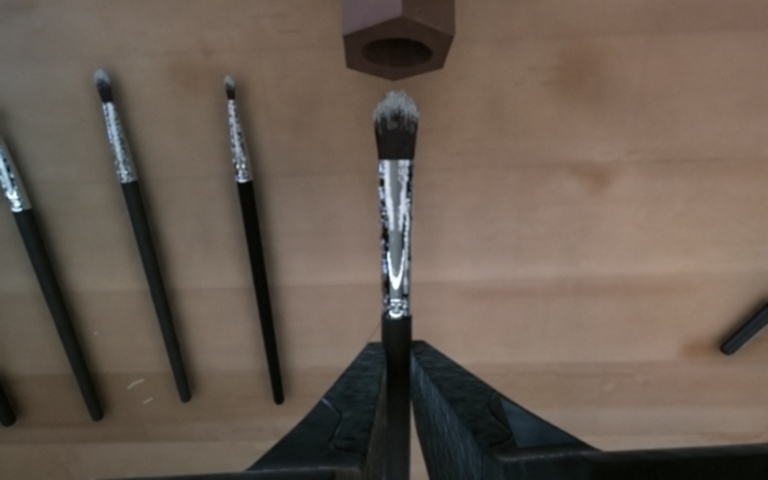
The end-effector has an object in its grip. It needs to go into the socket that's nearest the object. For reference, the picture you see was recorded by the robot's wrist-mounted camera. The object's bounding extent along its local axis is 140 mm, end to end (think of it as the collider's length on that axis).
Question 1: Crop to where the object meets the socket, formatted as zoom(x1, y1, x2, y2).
zoom(240, 0, 530, 290)
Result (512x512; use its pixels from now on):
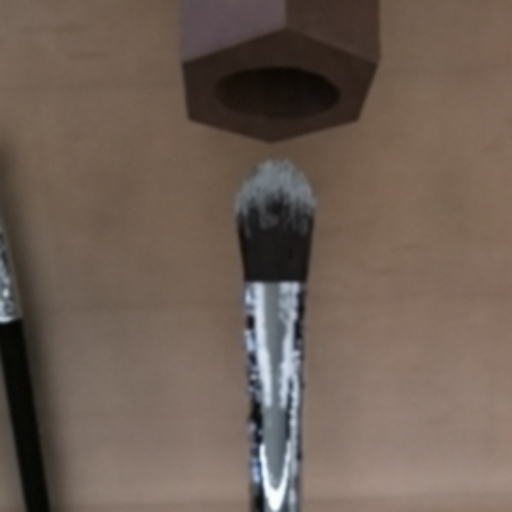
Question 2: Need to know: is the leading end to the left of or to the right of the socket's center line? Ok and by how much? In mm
0 mm
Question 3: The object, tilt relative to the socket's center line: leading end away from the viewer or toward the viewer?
Toward
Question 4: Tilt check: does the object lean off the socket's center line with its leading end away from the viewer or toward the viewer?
Toward
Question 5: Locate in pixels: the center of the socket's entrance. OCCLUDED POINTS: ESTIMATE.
[277, 94]
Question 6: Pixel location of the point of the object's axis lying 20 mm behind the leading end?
[274, 319]
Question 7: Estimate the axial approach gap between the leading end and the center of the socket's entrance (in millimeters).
8
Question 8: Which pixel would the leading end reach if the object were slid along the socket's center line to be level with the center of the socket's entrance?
[273, 94]
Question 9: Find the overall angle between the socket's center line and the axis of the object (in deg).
17
